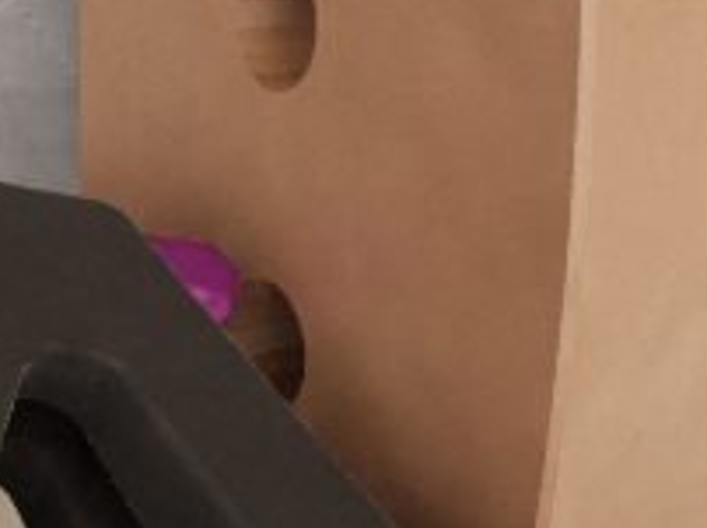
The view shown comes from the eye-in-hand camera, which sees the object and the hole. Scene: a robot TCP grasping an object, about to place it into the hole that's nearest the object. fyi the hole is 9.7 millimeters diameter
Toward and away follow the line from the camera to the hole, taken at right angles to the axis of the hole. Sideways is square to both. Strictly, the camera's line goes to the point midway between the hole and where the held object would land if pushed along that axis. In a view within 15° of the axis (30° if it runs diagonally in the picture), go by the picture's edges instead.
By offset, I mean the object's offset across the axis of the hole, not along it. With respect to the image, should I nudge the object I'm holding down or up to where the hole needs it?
down
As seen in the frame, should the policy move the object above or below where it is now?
Below
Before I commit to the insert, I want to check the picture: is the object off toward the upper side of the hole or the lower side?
It's off toward the upper side in the picture.
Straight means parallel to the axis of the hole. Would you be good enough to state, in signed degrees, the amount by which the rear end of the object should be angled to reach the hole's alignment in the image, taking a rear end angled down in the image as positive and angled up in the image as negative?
+9°
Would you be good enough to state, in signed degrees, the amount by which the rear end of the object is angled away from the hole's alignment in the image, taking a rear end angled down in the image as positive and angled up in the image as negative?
-9°
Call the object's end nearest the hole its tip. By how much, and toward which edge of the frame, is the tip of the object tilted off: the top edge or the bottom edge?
9° toward the bottom edge
